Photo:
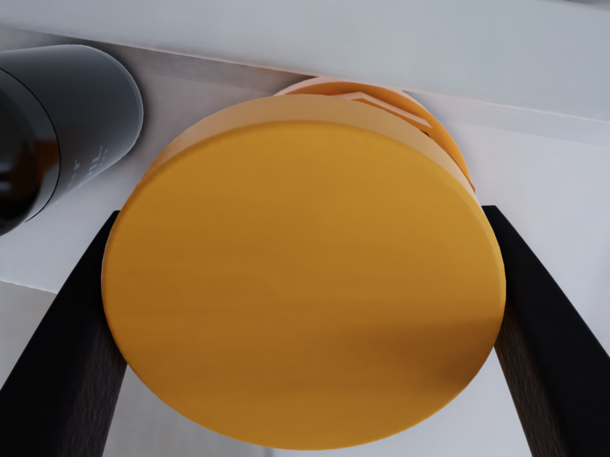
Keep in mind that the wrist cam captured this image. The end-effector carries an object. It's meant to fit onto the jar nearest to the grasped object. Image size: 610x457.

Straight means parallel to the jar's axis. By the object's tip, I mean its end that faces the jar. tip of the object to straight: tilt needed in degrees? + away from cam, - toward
+10°

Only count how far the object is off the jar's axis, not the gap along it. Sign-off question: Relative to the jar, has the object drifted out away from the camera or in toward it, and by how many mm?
In toward the camera, 1.1 mm

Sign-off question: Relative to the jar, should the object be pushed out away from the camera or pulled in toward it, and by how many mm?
Out away from the camera, 1.1 mm

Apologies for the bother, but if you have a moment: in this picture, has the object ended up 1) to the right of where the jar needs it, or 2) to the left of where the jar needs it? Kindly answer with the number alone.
2
